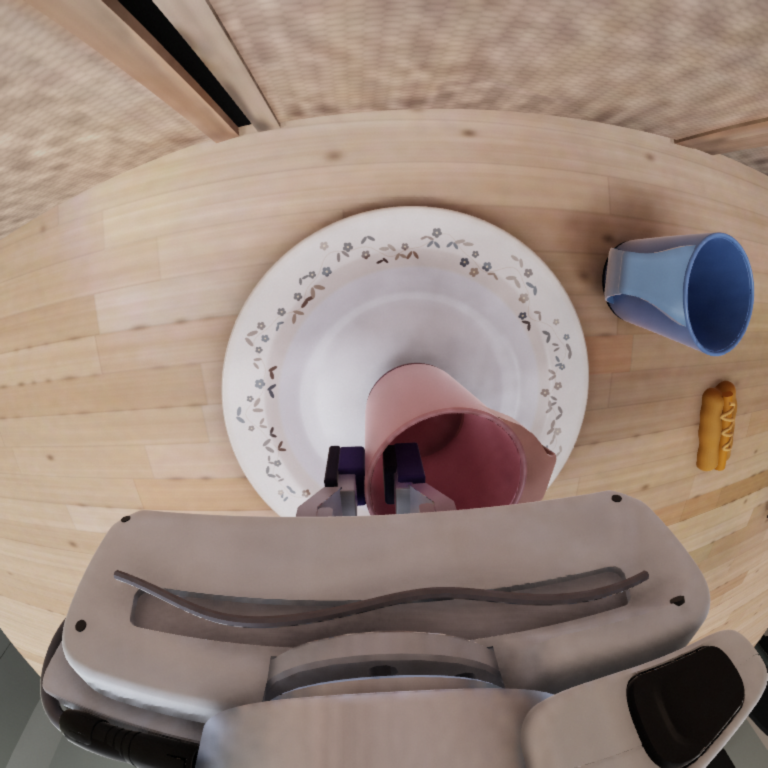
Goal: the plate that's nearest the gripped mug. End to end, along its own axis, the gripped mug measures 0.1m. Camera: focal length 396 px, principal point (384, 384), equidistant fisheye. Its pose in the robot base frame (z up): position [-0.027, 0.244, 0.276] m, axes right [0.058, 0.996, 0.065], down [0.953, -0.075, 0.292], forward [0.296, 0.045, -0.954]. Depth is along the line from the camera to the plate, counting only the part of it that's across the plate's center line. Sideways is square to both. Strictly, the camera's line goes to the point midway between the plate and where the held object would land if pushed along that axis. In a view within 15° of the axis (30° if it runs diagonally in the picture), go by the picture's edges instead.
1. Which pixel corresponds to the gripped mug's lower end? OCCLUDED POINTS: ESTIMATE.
(414, 410)
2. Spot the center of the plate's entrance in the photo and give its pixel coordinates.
(415, 410)
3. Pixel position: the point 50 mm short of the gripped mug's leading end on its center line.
(428, 441)
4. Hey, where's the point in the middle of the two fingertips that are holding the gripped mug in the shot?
(374, 462)
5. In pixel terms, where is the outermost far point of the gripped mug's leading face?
(430, 450)
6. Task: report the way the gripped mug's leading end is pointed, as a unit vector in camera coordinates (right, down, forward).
[-0.08, -0.28, 0.96]
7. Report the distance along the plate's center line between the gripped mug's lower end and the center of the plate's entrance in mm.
6.4 mm
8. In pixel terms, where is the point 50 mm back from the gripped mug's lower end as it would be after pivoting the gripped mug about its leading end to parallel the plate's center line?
(427, 442)
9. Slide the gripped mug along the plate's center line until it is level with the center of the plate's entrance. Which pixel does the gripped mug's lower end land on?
(413, 407)
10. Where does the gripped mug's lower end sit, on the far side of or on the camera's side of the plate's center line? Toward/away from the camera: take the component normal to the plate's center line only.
camera's side
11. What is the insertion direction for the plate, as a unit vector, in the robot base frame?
[0.00, 0.00, -1.00]
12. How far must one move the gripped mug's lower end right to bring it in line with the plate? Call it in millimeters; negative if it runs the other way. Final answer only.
0.6
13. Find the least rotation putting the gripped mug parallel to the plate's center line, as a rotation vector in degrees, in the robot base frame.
[1, 1, 0]
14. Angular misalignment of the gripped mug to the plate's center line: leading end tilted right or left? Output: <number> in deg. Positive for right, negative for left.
-1.3
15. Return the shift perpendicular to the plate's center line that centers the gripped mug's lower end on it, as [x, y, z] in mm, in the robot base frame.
[2.6, 1.5, 0.0]
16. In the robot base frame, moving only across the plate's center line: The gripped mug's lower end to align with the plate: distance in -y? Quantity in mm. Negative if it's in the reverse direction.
-1.5
